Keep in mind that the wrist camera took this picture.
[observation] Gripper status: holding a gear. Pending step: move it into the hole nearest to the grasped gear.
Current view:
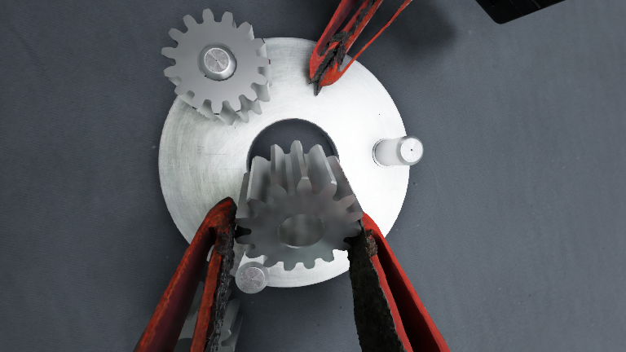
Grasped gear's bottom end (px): [295, 186]
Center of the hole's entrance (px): [294, 165]
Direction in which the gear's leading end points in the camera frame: [-0.15, -0.55, 0.82]
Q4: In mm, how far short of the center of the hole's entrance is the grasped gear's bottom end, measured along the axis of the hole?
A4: Hard to tell when looking along the axis: probably 26 to 39 mm. A look from the side would help.
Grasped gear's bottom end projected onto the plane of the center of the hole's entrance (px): [291, 181]
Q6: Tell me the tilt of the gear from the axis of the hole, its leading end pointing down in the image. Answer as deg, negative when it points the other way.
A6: -31
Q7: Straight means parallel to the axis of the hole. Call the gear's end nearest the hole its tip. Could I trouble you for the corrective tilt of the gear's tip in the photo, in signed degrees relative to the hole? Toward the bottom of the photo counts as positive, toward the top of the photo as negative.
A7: +31°
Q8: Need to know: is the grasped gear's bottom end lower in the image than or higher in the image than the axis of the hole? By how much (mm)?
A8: Lower, 9.0 mm
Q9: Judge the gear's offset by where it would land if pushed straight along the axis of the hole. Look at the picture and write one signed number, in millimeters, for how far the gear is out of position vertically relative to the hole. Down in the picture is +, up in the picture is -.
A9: +9.0 mm
